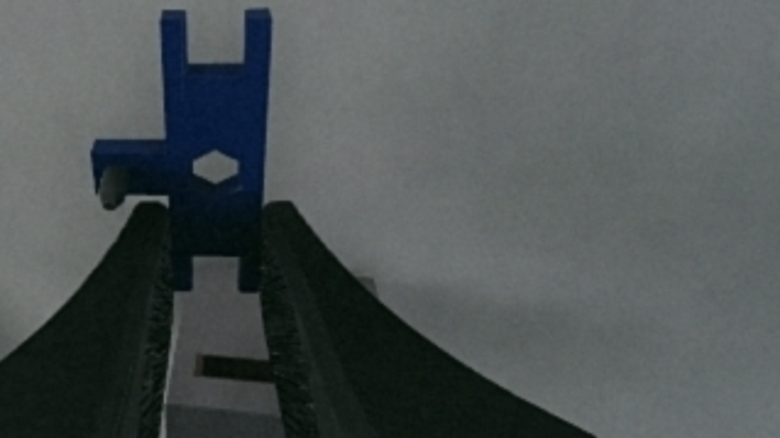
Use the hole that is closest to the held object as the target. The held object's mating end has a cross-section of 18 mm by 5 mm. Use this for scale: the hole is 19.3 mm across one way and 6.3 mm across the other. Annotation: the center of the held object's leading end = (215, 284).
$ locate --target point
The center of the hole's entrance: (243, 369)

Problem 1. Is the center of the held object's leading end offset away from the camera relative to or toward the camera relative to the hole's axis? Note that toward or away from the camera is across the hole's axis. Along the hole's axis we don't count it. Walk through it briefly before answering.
Leading end at (215, 284), hole at (243, 369)
Gap along the axis ≈ 25.8 mm
Pushed straight in, it lands at (214, 379)
Its miss has a component of 12.3 px toward the camera
Scale that way ≈ 3.3 px/mm
Offset = 12.3 / 3.3 = 3.7 mm
So: toward
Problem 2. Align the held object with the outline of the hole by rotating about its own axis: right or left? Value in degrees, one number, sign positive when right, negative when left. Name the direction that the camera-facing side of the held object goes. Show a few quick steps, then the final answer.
Across its leading end, its midline runs from (173, 283) to (257, 285)
Matched to the hole, that would run from (173, 280) to (257, 287)
So it's rolled about 5° right
So: -5
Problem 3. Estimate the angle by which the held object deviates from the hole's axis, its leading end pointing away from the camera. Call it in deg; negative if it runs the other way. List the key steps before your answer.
If it were straight, the held object would be seen about 54° from end-on
It's seen about 43° from end-on
Its rear end leans 54 - 43 = 11° toward the camera, so its leading end points away from the camera
So: 11
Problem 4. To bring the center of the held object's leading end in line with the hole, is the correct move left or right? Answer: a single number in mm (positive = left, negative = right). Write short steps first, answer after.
Leading end at (215, 284), hole at (243, 369)
Gap along the axis ≈ 25.8 mm
Pushed straight in, it lands at (214, 379)
Its miss has a component of 28.6 px left
Scale that way ≈ 4.36 px/mm
Offset = 28.6 / 4.36 = 6.6 mm
So: -6.6
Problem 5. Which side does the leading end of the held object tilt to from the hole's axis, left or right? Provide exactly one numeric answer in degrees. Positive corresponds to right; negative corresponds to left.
0
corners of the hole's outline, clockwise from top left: (203, 355), (285, 362), (286, 383), (201, 375)
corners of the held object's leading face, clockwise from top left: (173, 274), (256, 276), (258, 294), (172, 292)
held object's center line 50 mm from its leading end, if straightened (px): (215, 58)
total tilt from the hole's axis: 11°
